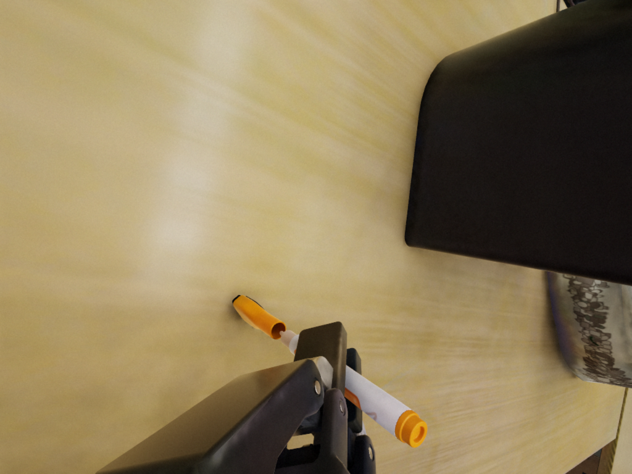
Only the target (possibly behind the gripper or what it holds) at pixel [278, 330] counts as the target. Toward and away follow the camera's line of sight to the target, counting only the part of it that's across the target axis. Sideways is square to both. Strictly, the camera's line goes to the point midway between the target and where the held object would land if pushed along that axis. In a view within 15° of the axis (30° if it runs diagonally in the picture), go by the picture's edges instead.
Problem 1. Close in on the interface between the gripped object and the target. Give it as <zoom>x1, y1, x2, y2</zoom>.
<zoom>240, 290, 340, 390</zoom>
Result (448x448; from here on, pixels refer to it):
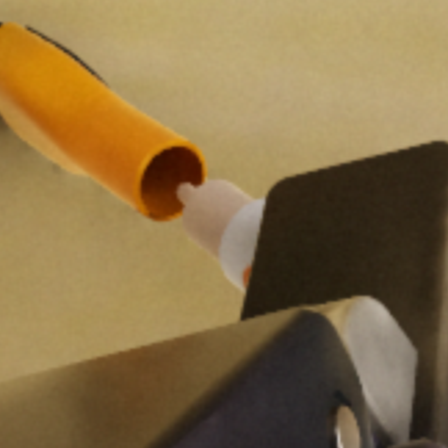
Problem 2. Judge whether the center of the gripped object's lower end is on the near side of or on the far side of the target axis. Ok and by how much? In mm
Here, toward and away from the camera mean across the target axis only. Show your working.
Leading end at [181, 189], target at [171, 181]
Gap along the axis ≈ 2.2 mm
Pushed straight in, it lands at [172, 183]
Its miss has a component of 1.8 px to the far side
Scale that way ≈ 6.52 px/mm
Offset = 1.8 / 6.52 = 0.3 mm
Answer: far side, 0.3 mm
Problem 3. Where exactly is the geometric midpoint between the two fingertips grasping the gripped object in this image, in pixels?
[400, 244]
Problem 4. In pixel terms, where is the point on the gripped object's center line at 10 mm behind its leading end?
[222, 220]
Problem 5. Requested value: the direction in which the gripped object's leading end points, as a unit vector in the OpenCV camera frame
[-0.56, -0.13, 0.82]
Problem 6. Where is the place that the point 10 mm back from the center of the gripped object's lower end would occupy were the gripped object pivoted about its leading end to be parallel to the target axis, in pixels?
[225, 218]
